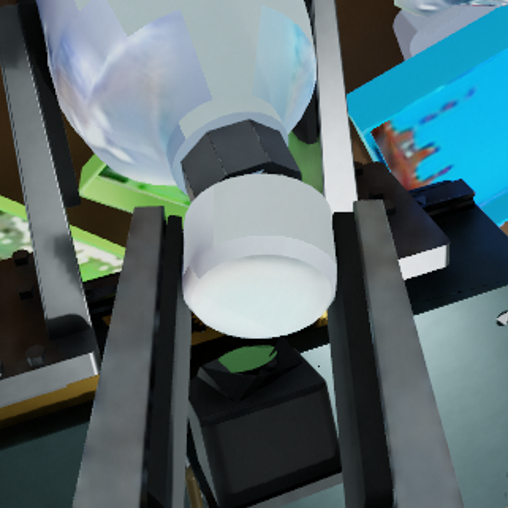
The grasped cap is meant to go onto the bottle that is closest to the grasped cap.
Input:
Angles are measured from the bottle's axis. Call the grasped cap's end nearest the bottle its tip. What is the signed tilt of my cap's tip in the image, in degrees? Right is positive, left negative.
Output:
17°

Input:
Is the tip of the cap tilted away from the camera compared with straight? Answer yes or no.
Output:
yes

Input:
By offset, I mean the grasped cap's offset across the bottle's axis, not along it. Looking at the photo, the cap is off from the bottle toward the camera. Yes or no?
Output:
No

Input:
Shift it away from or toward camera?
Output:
Toward
